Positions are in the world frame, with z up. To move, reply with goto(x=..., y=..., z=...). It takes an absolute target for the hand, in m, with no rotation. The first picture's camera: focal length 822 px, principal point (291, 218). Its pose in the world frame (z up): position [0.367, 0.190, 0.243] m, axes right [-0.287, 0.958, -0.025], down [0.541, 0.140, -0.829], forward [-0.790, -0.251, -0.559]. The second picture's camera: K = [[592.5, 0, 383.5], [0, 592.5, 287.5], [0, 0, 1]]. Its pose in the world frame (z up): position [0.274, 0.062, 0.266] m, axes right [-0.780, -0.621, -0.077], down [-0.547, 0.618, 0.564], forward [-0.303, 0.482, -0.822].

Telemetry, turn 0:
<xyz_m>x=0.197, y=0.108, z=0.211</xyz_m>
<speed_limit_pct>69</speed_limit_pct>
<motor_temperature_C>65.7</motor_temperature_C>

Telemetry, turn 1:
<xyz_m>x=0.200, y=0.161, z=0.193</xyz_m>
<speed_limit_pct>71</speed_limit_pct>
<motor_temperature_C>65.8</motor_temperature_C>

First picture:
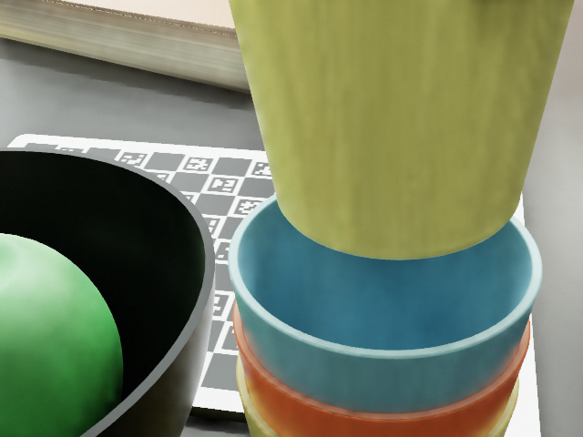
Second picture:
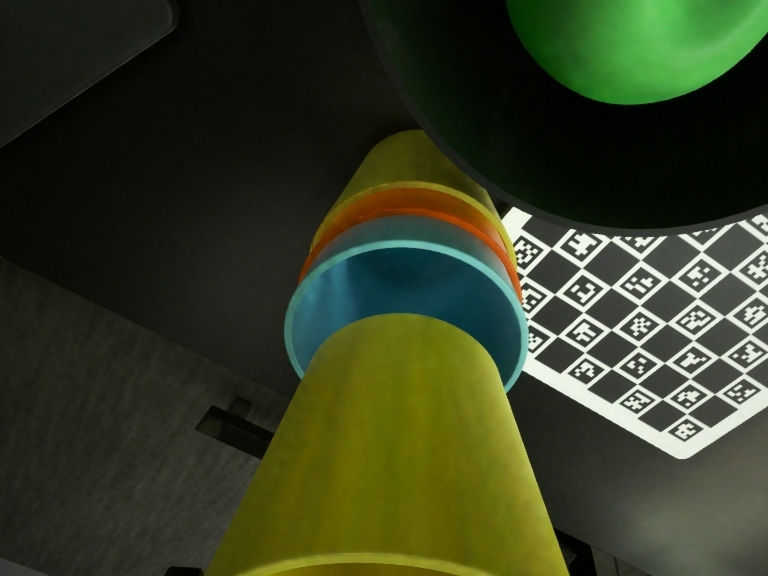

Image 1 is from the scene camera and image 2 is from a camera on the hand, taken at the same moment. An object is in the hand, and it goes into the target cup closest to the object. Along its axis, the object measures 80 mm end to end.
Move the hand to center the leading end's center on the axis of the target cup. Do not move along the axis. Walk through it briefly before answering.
Now at x=0.200, y=0.161, z=0.193
Move by x=0.002, y=-0.002, z=0.000
x: 0.200 + 0.002 = 0.202
y: 0.161 - 0.002 = 0.159
z: 0.193 + 0.000 = 0.193
Answer: goto(x=0.202, y=0.159, z=0.193)

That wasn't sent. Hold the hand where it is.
goto(x=0.200, y=0.161, z=0.193)
